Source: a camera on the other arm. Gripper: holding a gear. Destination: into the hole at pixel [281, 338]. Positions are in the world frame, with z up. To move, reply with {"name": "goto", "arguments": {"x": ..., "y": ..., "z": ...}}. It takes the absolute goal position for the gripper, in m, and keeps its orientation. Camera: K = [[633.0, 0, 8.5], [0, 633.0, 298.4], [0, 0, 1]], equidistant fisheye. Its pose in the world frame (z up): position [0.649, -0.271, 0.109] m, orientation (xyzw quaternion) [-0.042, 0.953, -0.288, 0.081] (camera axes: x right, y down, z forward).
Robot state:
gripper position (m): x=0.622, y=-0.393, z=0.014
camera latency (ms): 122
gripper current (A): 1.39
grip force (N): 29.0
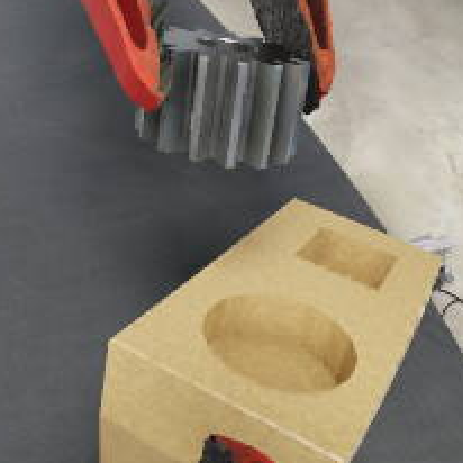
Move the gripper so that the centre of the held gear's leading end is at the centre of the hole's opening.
{"name": "goto", "arguments": {"x": 0.603, "y": -0.353, "z": -0.019}}
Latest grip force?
29.0 N
